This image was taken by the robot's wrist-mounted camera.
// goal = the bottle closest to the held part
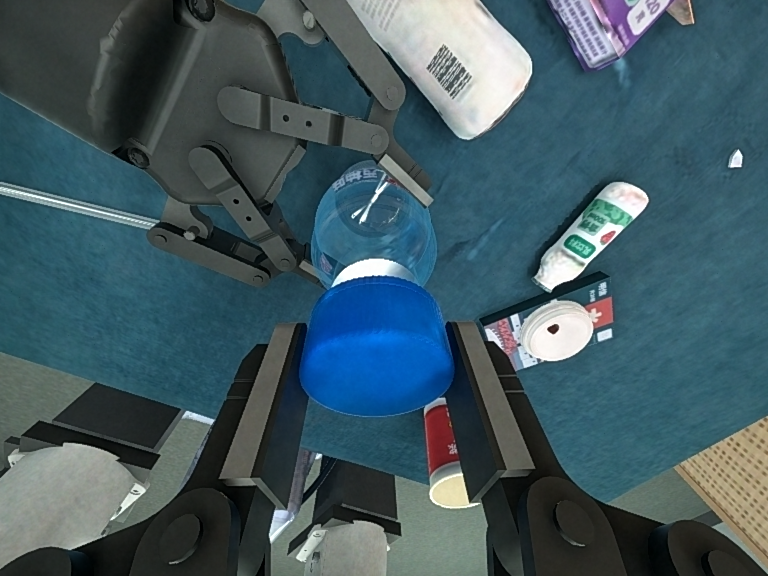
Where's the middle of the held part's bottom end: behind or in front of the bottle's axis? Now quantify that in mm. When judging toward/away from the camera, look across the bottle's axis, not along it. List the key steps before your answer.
Leading end at (376, 325), bottle at (376, 302)
Gap along the axis ≈ 14.5 mm
Pushed straight on, it lands at (375, 301)
Its miss has a component of 0.6 px toward the viewer
Scale that way ≈ 2.37 px/mm
Offset = 0.6 / 2.37 = 0.3 mm
=> 0.3 mm in front
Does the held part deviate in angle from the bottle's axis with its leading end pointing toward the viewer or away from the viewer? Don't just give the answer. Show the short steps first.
Leading end at (376, 325)
20 mm back along its center line: (377, 383)
If it were straight, that would be at (377, 373)
The difference has a component of 12.3 px away from the viewer
At about 2.84 px/mm, that's 12.3 / 2.84 = 4.3 mm
Its rear end leans asin(4.3 / 20) = 12° that way, so its leading end points toward the viewer
=> Toward
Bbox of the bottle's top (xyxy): [329, 258, 422, 338]
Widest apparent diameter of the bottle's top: 93 px
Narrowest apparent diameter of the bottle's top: 80 px
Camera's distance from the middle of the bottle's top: 9.8 cm
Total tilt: 12°
